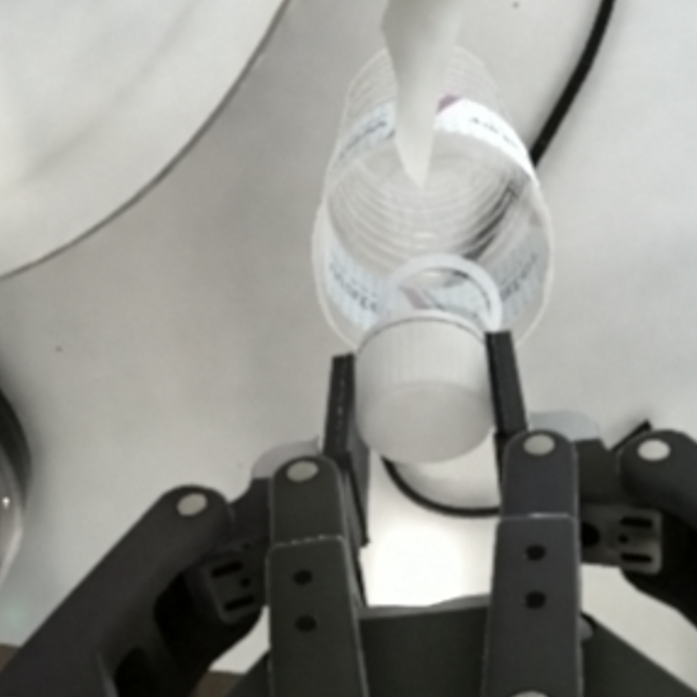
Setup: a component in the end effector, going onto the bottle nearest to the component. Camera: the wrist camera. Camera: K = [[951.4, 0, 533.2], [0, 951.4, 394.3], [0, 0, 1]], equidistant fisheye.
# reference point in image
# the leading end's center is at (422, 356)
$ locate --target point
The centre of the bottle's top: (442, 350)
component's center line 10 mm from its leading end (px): (424, 394)
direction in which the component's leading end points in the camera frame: [-0.11, -0.76, 0.64]
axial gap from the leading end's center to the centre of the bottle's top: 5.9 mm
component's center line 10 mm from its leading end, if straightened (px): (423, 382)
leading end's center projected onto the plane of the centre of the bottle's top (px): (421, 343)
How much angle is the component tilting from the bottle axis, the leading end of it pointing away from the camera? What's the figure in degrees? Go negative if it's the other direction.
-17.6
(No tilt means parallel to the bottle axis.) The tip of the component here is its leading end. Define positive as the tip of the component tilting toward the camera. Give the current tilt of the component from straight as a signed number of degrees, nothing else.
17.6
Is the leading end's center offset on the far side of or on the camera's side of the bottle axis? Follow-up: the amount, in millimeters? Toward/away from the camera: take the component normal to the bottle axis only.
2.1 mm to the camera's side
